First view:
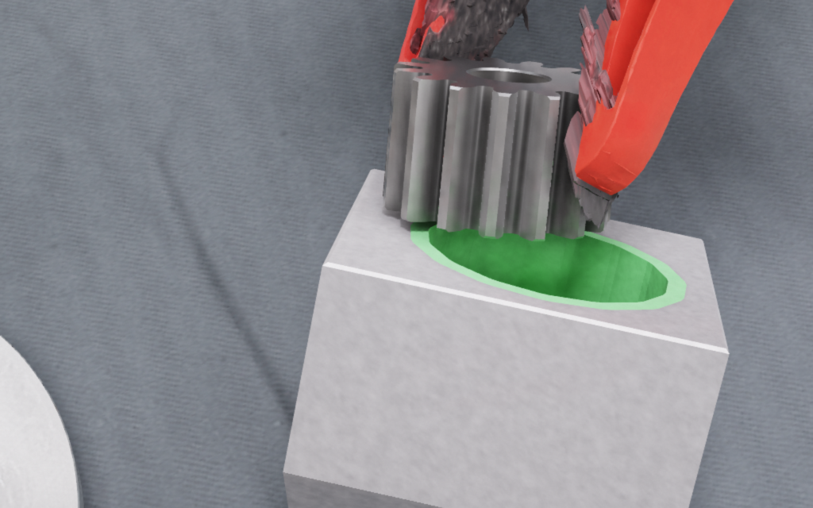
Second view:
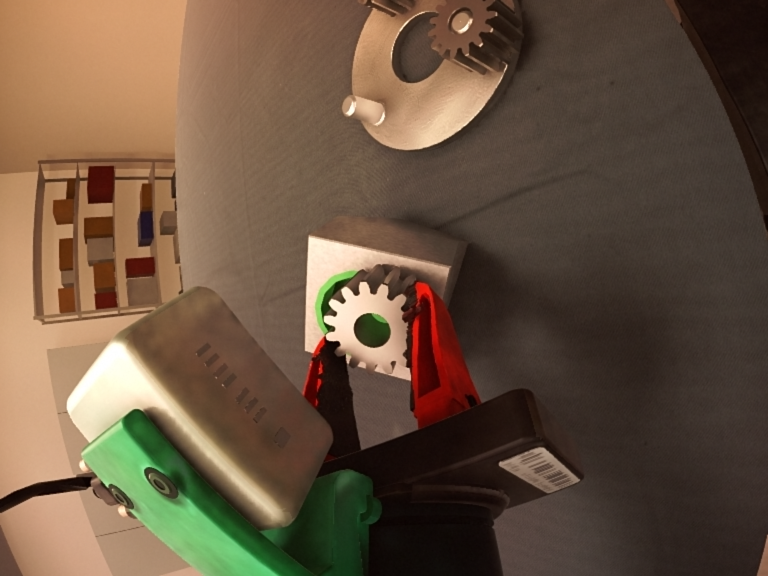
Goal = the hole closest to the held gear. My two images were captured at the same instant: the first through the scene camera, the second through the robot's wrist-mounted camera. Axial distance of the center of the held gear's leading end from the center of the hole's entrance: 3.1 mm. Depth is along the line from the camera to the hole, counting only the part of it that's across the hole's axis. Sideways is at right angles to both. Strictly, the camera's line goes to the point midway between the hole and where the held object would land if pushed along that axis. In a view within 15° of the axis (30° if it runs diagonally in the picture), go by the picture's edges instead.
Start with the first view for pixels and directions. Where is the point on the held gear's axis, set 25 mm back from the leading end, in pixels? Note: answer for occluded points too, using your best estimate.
(508, 78)

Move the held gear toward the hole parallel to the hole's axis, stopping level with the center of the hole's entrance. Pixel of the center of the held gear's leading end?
(491, 228)

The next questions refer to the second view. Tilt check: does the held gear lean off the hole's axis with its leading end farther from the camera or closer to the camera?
farther

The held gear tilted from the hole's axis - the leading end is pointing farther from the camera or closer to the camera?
farther

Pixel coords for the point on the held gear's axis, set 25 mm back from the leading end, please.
(372, 330)

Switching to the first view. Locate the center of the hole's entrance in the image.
(547, 257)

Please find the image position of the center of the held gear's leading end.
(495, 212)

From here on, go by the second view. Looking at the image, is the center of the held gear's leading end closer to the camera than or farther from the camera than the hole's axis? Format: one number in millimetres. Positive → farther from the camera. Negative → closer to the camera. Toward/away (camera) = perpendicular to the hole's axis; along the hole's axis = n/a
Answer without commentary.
-14

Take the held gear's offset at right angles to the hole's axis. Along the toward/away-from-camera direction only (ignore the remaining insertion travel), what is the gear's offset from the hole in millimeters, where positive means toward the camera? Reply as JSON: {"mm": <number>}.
{"mm": 14}

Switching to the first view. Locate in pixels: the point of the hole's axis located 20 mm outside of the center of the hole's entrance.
(572, 151)

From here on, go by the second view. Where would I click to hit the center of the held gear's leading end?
(385, 307)

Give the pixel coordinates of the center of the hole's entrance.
(361, 318)

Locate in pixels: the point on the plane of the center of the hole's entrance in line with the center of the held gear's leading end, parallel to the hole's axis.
(387, 304)

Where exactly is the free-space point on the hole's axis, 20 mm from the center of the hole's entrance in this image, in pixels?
(347, 339)

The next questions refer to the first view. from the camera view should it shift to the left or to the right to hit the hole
to the right

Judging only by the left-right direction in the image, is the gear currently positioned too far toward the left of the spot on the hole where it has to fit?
Yes
